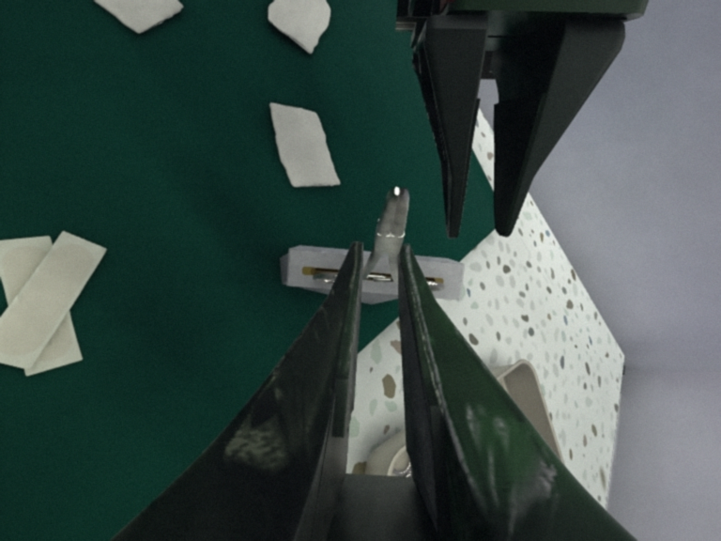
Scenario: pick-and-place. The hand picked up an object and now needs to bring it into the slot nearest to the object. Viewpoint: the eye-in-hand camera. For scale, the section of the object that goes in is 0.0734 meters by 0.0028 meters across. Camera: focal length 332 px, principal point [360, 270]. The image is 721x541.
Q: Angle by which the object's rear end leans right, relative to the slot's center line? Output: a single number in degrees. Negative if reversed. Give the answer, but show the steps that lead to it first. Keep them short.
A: Leading end at [377, 285]
50 mm back along its center line: [380, 272]
If it were straight, that would be at [384, 304]
The difference has a component of 4.2 px left
At about 2.24 px/mm, that's 4.2 / 2.24 = 1.9 mm
Its rear end leans asin(1.9 / 50) = 2° that way, so its leading end points right
Answer: -2

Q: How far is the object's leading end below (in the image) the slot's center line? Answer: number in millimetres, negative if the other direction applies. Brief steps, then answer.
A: Leading end at [377, 285], slot at [373, 276]
Gap along the axis ≈ 1.9 mm
Pushed straight in, it lands at [377, 285]
Its miss has a component of 8.5 px down in the image
Scale that way ≈ 1.65 px/mm
Offset = 8.5 / 1.65 = 5.2 mm
Answer: 5.2

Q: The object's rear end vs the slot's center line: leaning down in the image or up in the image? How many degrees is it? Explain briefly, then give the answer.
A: Leading end at [377, 285]
50 mm back along its center line: [380, 272]
If it were straight, that would be at [384, 304]
The difference has a component of 31.3 px up in the image
At about 2.21 px/mm, that's 31.3 / 2.21 = 14.2 mm
Its rear end leans asin(14.2 / 50) = 16° that way, so its leading end points down in the image
Answer: up, 16 deg
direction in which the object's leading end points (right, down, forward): [0.02, 0.16, 0.99]
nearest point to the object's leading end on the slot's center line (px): [373, 277]
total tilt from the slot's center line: 17 deg
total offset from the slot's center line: 5.8 mm
